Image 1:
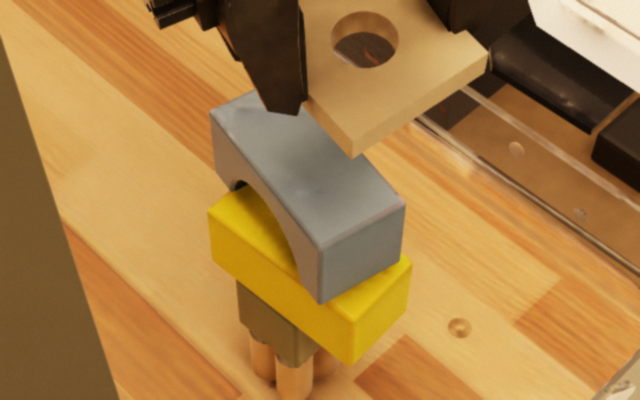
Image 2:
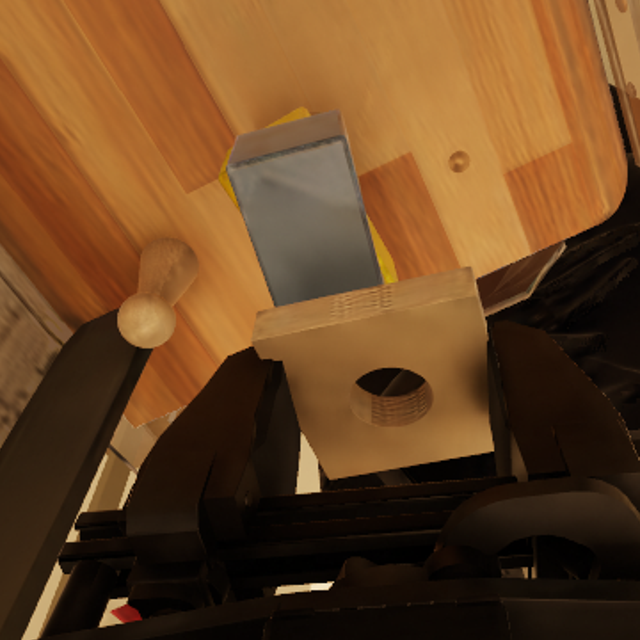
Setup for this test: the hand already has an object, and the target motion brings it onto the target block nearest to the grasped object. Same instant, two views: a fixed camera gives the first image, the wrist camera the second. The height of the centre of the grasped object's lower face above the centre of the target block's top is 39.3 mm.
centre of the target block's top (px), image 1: (304, 154)
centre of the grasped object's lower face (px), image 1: (364, 58)
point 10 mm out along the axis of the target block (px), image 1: (304, 131)
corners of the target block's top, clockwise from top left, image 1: (206, 108), (291, 68), (408, 202), (319, 250)
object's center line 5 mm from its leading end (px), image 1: (365, 47)
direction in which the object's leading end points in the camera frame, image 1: [0.01, 0.44, 0.90]
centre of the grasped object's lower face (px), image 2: (392, 367)
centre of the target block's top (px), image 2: (319, 266)
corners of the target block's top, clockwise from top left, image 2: (222, 166), (346, 134), (400, 350), (297, 375)
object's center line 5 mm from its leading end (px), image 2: (392, 383)
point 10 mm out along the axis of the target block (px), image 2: (320, 283)
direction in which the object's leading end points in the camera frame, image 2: [0.00, -0.66, 0.75]
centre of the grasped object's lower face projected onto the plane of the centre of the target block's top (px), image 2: (376, 285)
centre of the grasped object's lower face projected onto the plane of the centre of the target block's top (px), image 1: (359, 156)
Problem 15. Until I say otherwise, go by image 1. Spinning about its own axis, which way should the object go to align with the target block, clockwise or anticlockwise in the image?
It should go clockwise.
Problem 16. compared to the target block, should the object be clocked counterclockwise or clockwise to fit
clockwise
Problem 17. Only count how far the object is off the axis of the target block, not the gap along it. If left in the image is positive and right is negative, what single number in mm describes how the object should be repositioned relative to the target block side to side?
+16 mm
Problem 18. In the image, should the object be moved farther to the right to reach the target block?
No
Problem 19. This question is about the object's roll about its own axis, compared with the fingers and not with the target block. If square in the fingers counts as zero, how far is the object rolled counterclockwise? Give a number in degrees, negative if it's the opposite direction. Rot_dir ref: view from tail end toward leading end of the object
10
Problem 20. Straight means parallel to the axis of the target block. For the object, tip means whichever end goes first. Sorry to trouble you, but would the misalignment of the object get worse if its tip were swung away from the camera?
Yes
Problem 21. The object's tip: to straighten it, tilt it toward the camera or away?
Toward, by 11°.
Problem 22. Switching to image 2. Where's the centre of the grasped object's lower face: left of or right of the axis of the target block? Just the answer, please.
right
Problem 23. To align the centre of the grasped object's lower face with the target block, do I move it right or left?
left
